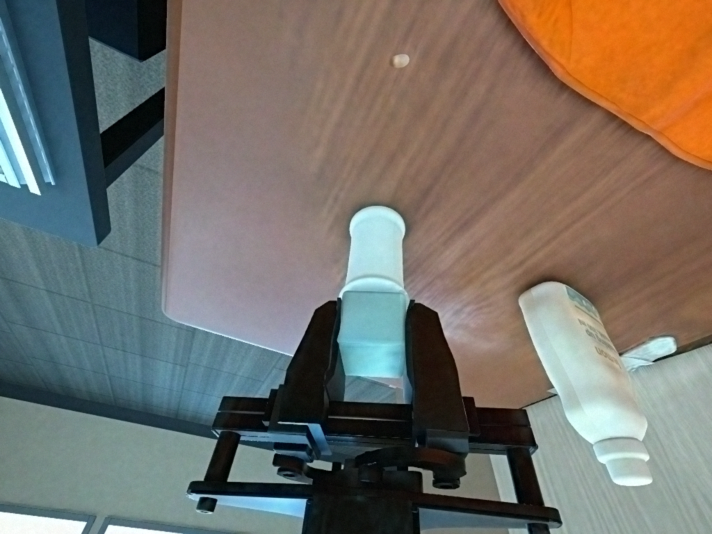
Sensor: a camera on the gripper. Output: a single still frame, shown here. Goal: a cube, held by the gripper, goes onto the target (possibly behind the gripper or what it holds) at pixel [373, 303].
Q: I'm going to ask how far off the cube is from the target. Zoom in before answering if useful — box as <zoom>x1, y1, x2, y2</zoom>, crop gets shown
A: <zoom>330, 260, 450, 380</zoom>
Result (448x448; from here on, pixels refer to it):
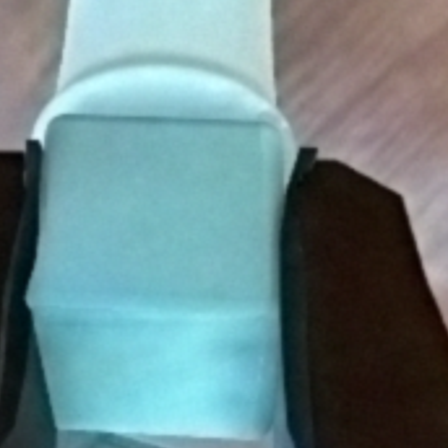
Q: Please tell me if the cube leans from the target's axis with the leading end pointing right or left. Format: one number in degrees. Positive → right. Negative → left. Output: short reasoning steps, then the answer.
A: Leading end at (162, 180)
20 mm back along its center line: (155, 339)
If it were straight, that would be at (155, 340)
The difference has a component of 0.3 px right
At about 9.92 px/mm, that's 0.3 / 9.92 = 0.0 mm
Its rear end leans asin(0.0 / 20) = 0° that way
=> 0
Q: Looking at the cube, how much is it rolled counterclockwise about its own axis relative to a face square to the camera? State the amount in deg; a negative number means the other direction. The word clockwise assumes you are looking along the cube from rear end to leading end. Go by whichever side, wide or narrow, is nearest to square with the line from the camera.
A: +1
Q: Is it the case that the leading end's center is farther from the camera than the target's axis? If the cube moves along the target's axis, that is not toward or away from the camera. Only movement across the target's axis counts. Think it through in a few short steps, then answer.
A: Leading end at (162, 180), target at (162, 161)
Gap along the axis ≈ 1.2 mm
Pushed straight on, it lands at (163, 171)
Its miss has a component of 9.9 px farther from the camera
Scale that way ≈ 5.31 px/mm
Offset = 9.9 / 5.31 = 1.9 mm
=> yes
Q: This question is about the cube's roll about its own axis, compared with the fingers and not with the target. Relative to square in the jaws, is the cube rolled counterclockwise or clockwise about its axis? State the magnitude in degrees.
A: clockwise, 3°
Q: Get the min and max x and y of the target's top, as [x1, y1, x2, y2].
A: [30, 75, 296, 235]
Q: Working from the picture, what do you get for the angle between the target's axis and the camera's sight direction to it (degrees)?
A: 53°
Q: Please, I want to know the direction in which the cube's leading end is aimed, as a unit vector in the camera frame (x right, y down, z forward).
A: [0.07, -0.72, 0.69]
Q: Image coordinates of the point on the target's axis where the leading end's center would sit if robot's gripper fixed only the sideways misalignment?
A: (161, 170)
